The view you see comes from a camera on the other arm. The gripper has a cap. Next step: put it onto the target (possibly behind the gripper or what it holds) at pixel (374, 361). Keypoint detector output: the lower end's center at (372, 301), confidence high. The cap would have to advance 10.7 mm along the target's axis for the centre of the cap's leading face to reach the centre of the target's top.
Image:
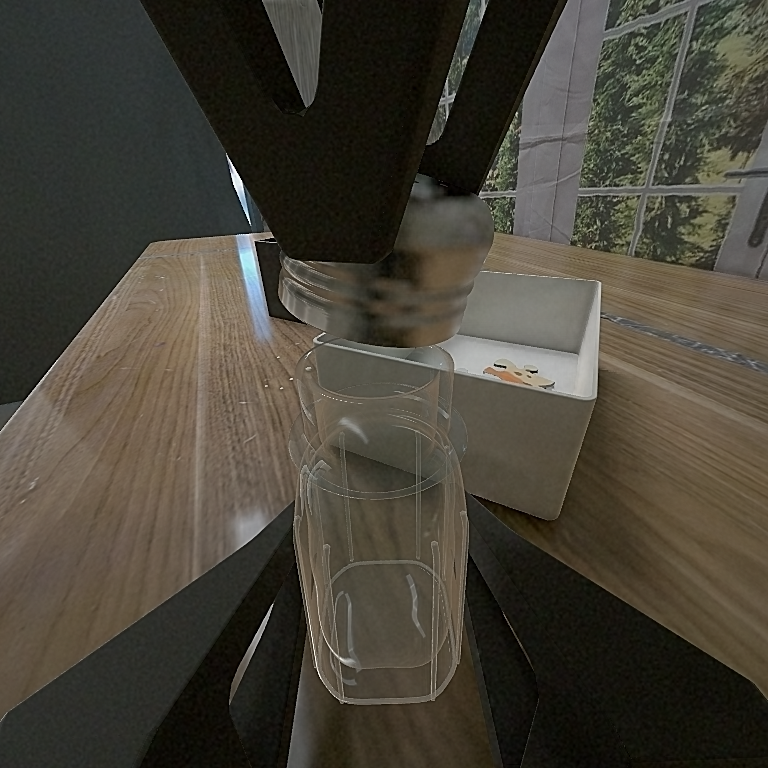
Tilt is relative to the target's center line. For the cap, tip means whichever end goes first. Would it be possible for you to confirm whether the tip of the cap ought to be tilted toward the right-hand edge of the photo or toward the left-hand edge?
It ought to be tilted toward the right-hand edge.

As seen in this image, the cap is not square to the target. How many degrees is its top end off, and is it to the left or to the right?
12 degrees, to the right

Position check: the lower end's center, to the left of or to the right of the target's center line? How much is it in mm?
0.1 mm right

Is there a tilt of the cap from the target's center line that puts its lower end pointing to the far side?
yes

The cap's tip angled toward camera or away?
away

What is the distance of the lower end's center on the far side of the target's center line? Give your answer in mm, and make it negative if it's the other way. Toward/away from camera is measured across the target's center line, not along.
+3.6

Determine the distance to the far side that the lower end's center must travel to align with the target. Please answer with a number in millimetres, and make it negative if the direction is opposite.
-3.6

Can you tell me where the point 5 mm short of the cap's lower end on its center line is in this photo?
(377, 275)

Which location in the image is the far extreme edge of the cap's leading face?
(372, 271)

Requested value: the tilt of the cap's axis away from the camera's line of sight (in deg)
68

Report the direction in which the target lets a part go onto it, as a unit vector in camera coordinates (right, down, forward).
[0.03, 0.86, 0.51]

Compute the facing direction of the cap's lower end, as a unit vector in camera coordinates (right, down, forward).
[-0.19, 0.80, 0.57]

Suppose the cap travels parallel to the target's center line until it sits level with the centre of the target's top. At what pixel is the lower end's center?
(374, 353)

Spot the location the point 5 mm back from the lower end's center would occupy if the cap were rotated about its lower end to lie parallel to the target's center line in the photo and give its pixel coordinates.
(371, 273)

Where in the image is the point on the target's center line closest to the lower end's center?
(372, 307)
